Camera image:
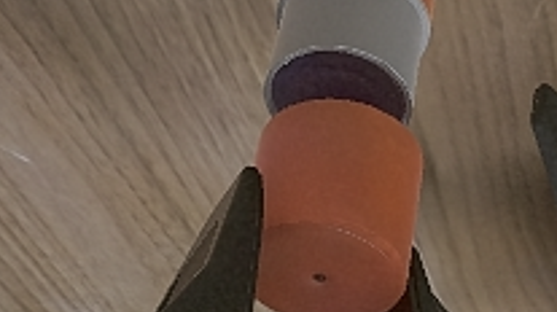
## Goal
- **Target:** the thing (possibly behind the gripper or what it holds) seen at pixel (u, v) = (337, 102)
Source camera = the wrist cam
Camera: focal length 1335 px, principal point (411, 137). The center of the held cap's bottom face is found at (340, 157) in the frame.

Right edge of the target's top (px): (411, 116)
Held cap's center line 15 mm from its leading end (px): (328, 228)
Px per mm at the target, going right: 6.1
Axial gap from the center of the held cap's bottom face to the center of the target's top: 7 mm
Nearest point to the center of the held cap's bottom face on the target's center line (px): (331, 131)
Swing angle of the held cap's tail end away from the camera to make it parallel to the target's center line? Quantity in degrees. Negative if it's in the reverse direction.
-1
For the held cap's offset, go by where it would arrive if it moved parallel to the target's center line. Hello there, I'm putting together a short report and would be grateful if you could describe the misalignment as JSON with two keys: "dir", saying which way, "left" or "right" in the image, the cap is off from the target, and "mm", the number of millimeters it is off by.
{"dir": "right", "mm": 2}
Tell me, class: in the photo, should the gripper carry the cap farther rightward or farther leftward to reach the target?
It should carry it farther leftward.
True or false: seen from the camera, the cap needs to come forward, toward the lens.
True
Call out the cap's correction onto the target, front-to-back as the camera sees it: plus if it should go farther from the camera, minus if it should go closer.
-6 mm
